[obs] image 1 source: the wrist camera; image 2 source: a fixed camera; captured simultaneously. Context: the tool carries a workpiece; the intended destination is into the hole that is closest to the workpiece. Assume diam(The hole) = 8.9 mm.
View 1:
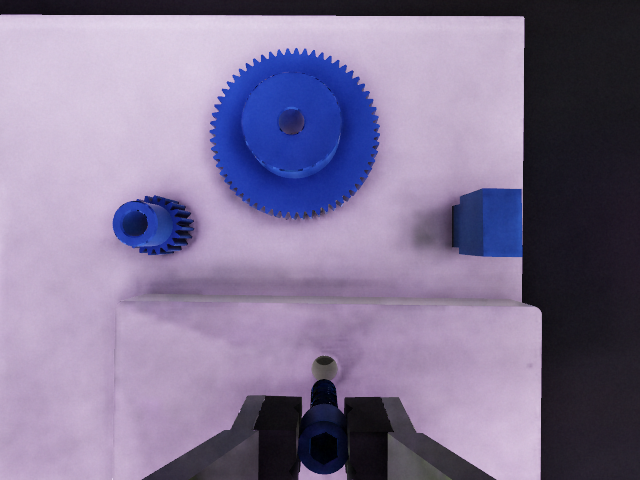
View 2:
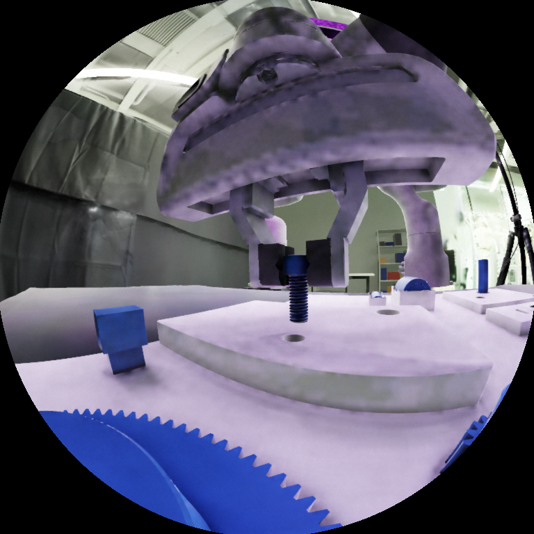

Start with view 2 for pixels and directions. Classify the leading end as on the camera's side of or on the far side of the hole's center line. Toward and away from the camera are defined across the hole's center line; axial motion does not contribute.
Far side
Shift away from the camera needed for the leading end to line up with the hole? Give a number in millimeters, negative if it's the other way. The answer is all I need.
-4.0
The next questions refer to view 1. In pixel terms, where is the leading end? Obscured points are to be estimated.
(323, 390)
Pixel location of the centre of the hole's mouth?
(324, 368)
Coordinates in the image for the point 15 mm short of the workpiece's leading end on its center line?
(323, 417)
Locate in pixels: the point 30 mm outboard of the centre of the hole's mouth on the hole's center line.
(325, 421)
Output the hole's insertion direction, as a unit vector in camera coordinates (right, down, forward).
[0.01, 0.00, 1.00]
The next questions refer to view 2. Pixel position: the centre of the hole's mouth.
(294, 337)
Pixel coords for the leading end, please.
(298, 320)
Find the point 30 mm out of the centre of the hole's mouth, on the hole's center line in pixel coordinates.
(294, 266)
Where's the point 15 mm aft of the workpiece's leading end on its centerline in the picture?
(299, 286)
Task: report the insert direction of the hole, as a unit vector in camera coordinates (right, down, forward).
[0.01, 1.00, -0.03]
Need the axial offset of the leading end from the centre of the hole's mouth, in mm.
6.5 mm
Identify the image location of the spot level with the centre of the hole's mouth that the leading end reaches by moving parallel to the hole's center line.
(298, 334)
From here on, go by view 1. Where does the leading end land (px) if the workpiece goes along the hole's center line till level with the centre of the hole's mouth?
(323, 381)
